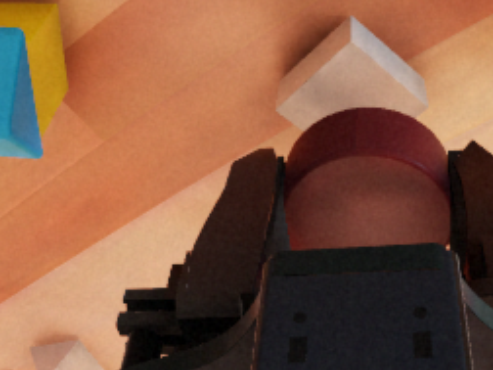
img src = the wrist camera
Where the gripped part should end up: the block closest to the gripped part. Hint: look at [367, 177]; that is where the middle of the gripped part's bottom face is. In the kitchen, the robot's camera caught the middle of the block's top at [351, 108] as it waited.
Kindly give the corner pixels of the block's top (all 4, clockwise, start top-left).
[273, 110], [351, 39], [430, 108], [352, 170]
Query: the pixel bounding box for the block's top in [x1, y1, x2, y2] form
[273, 39, 430, 170]
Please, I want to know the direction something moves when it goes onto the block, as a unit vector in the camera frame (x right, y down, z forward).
[-0.01, -0.67, 0.74]
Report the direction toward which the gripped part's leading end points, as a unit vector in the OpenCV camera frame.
[0.00, -0.64, 0.77]
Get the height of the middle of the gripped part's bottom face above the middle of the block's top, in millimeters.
26 mm
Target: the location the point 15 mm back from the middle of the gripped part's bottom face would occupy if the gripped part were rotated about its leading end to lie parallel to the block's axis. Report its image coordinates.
[369, 218]
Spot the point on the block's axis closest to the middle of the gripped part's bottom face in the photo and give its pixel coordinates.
[352, 167]
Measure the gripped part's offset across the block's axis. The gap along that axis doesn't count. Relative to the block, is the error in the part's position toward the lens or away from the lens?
Away from the lens
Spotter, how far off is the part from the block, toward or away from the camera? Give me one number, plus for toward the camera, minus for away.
-3 mm
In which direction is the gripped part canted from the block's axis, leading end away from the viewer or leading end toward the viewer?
Away
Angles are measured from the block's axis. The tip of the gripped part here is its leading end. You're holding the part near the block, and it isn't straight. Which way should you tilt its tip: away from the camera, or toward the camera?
toward
